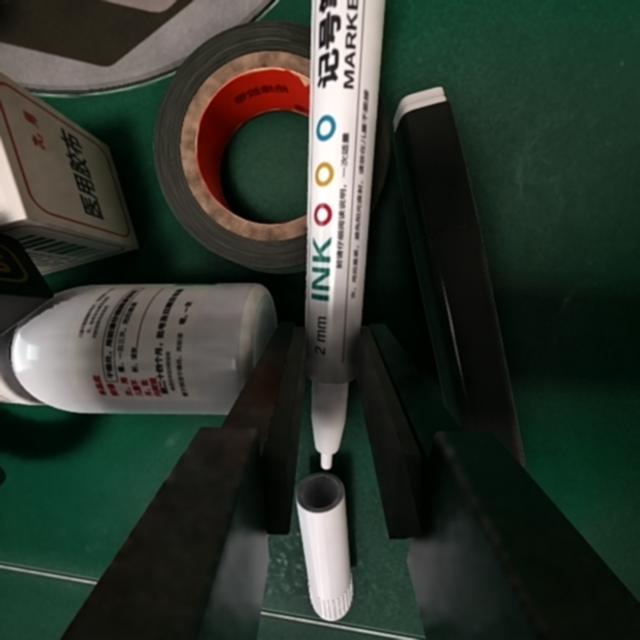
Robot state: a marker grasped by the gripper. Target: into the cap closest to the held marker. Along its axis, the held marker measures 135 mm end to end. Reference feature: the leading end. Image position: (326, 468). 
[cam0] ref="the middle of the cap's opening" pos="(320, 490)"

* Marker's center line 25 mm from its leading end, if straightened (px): (318, 394)
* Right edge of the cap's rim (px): (338, 488)
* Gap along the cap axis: 0.5 cm
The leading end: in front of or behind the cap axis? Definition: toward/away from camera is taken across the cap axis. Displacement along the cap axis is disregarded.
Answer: Behind
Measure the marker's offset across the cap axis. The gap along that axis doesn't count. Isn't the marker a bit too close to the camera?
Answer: No
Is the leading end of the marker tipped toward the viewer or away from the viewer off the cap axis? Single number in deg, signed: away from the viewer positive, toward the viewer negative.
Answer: 2
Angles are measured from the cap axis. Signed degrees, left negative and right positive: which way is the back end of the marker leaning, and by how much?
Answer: +7°
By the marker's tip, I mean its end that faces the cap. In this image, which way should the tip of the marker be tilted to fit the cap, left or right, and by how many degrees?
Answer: Right, 7 degrees
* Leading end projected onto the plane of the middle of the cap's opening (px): (327, 480)
